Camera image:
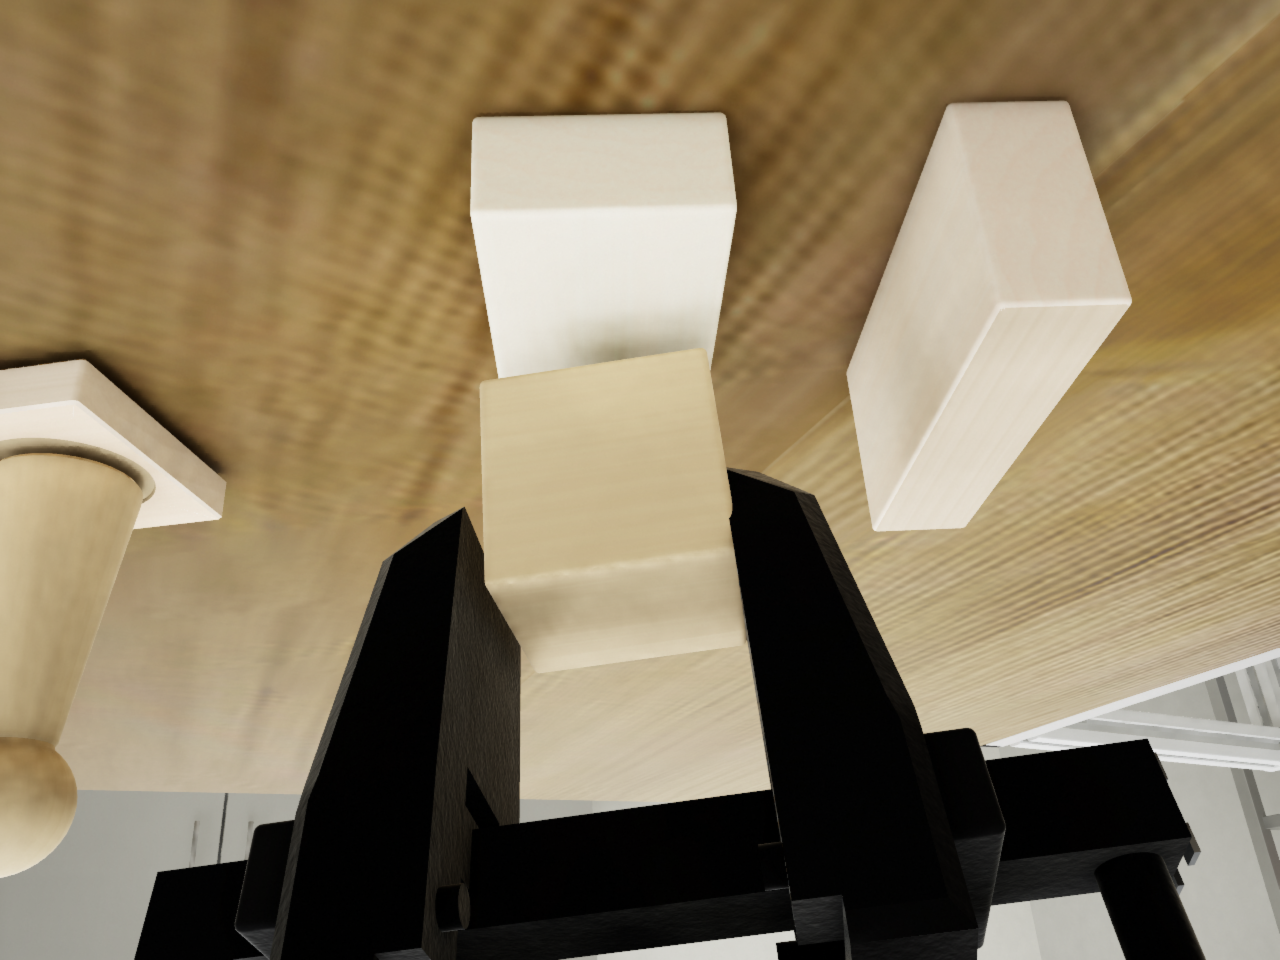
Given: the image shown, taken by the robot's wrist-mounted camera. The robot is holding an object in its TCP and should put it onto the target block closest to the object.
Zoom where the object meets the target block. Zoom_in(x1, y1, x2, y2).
zoom_in(240, 60, 850, 670)
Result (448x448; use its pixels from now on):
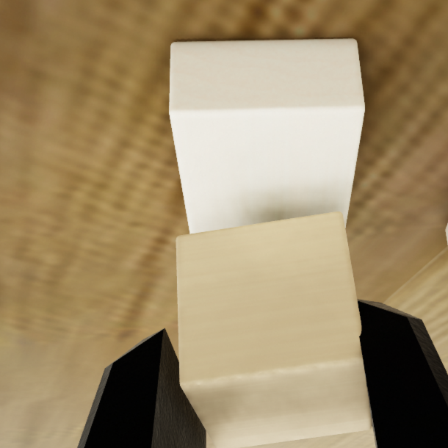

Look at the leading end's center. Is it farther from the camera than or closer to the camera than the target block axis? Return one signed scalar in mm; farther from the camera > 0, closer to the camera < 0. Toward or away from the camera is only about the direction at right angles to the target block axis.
0.0

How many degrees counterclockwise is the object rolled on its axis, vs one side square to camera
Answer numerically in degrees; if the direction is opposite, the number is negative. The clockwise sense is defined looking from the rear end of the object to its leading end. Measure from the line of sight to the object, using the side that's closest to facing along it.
4.9

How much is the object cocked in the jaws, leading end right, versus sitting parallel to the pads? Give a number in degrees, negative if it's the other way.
-0.1

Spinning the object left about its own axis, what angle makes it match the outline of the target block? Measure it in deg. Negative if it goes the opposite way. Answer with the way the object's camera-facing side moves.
-7.9

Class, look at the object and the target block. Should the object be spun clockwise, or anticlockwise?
clockwise

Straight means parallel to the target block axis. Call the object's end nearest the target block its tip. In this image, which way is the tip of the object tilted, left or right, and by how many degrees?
Left, 2.6 degrees

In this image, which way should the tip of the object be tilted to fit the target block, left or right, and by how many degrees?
Right, 2.6 degrees

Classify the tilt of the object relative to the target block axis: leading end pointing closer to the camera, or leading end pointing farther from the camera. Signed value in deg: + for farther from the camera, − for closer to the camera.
4.8

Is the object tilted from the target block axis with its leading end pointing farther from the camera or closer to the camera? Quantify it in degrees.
farther, 4.8 degrees

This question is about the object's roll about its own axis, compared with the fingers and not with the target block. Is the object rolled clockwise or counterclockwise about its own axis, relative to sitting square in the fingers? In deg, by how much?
clockwise, 1.4 degrees
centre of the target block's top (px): (268, 219)
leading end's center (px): (270, 267)
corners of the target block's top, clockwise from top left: (167, 112), (366, 108), (336, 291), (199, 296)
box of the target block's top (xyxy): [167, 108, 366, 296]
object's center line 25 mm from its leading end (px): (282, 393)
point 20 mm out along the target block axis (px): (272, 315)
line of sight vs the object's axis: 55.9 degrees
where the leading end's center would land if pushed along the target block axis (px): (267, 219)
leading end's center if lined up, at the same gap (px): (270, 268)
